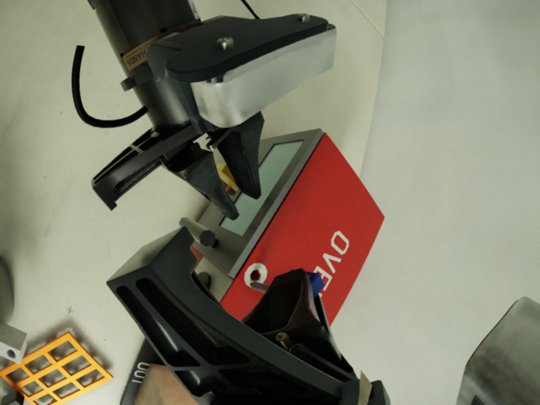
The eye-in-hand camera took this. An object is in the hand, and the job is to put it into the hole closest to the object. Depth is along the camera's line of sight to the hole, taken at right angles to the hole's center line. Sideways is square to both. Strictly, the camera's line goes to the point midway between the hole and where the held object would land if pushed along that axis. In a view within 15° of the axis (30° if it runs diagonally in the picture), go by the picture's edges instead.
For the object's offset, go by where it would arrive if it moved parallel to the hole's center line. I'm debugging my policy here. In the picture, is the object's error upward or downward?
Downward

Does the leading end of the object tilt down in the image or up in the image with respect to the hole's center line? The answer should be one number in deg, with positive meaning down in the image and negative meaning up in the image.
11.2
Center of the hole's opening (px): x=255, y=275
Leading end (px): x=250, y=284
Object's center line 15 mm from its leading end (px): x=262, y=287
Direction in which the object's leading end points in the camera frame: [-0.63, 0.09, 0.78]
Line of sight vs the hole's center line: 38.0°
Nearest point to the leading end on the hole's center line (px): x=256, y=275
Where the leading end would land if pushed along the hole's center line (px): x=250, y=283
